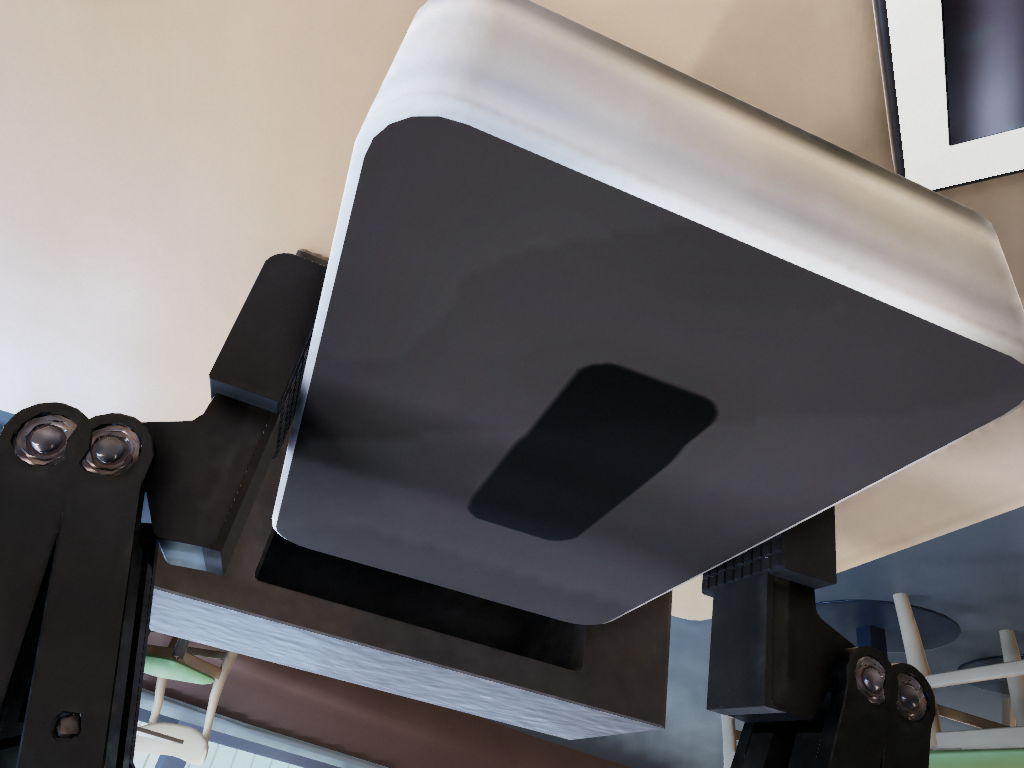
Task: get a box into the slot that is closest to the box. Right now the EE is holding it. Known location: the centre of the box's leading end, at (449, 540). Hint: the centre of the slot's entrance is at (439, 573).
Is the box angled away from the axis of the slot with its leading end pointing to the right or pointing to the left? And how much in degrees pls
1 deg right

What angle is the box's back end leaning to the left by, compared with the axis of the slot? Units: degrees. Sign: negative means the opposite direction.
1

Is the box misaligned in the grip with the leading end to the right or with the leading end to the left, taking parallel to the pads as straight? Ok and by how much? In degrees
0 deg

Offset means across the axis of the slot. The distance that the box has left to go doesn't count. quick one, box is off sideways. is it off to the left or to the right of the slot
to the left

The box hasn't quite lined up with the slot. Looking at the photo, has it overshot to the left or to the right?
It has overshot to the left.

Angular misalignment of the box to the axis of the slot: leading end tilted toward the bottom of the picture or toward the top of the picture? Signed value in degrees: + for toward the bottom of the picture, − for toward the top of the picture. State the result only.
3

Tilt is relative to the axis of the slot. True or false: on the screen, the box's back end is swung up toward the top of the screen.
True

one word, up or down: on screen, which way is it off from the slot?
up

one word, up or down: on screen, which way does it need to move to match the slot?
down

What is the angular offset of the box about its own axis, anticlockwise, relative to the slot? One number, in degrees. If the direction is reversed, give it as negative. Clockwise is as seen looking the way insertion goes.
0
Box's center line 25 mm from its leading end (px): (496, 485)
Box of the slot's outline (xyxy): [252, 472, 593, 672]
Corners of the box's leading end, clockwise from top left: (316, 452), (591, 538), (582, 628), (282, 543)
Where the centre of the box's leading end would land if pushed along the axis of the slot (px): (435, 554)
